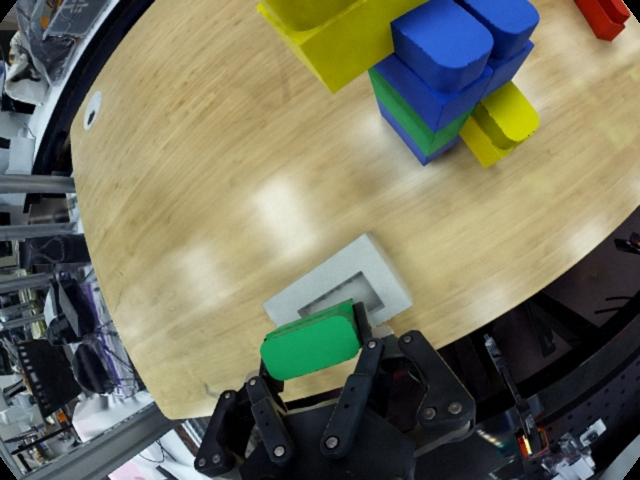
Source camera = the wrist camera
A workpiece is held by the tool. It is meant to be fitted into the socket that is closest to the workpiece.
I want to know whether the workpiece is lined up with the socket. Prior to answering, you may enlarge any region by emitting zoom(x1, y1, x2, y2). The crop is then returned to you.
zoom(240, 230, 420, 410)
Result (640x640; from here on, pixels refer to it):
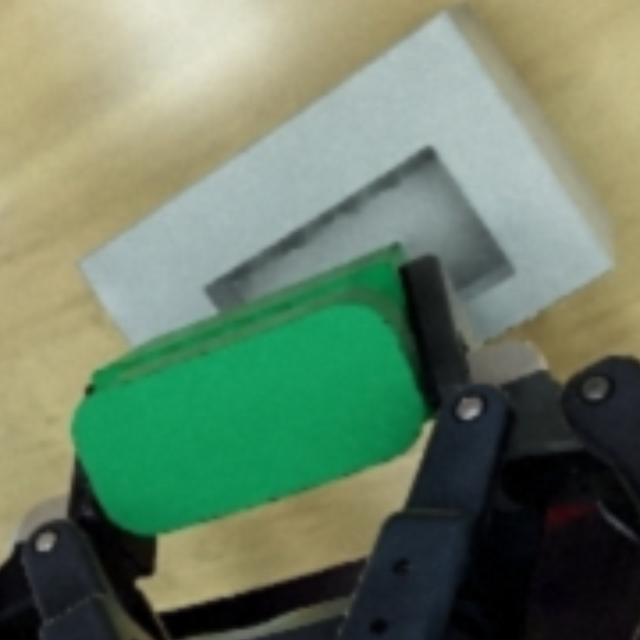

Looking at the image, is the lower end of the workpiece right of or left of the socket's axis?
Left

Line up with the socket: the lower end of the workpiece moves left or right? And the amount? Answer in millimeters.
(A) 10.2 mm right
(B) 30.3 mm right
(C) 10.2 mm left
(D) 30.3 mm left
A

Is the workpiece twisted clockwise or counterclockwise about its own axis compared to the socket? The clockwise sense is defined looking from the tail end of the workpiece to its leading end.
Clockwise

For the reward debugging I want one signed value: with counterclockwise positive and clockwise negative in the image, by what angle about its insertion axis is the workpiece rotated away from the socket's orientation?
-10°

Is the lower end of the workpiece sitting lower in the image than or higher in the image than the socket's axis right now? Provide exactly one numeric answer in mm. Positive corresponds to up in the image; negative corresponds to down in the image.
-15.8

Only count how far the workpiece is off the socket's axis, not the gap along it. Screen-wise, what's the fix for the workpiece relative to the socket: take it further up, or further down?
Take it further up on the screen.

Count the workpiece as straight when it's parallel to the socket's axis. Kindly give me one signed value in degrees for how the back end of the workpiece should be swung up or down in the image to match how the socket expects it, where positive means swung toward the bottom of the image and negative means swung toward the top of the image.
+12°

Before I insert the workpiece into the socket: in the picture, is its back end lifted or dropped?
Lifted

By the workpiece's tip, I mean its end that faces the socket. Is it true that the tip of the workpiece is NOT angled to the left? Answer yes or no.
no

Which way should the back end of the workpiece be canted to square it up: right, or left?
It should be canted left.
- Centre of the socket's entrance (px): [352, 283]
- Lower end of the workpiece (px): [296, 356]
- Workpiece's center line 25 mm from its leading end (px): [276, 381]
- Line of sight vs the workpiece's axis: 15°
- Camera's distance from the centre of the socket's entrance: 21.5 cm
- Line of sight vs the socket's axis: 24°
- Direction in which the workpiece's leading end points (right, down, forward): [0.17, 0.12, 0.98]
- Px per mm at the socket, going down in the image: 4.1
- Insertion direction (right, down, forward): [0.31, -0.08, 0.95]
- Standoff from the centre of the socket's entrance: 8.6 mm
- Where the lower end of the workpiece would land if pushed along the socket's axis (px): [308, 341]
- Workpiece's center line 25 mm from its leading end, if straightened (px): [259, 403]
